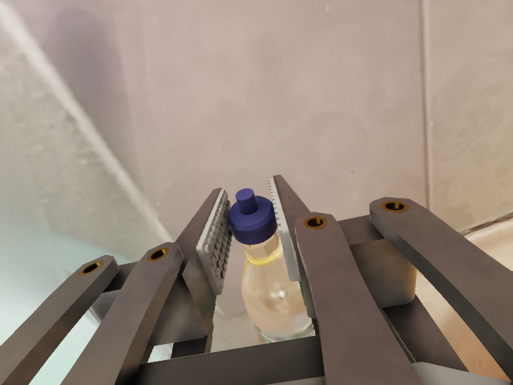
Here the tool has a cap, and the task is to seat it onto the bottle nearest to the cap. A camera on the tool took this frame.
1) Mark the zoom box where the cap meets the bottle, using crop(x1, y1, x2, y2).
crop(210, 180, 310, 280)
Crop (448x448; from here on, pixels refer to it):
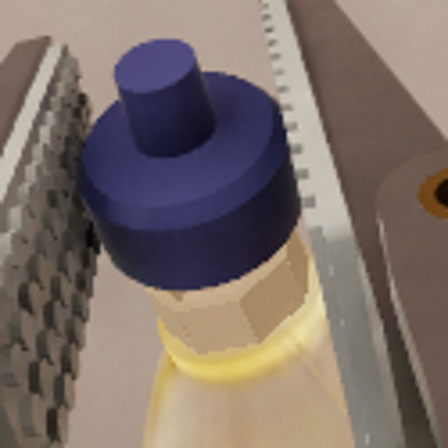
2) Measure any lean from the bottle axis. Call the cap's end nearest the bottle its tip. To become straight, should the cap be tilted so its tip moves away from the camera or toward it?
It should be tilted so its tip moves toward the camera.
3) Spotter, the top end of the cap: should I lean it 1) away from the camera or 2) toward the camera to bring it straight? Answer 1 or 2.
1
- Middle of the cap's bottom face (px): (200, 206)
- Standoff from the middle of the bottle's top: 6.8 mm
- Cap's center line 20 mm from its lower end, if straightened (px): (131, 66)
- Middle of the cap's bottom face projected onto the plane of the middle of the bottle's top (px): (221, 248)
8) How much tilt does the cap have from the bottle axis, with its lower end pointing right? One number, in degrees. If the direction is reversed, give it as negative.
-6
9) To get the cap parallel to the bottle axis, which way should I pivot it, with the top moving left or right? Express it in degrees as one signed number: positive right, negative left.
-6
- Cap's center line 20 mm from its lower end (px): (158, 78)
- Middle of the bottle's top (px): (218, 252)
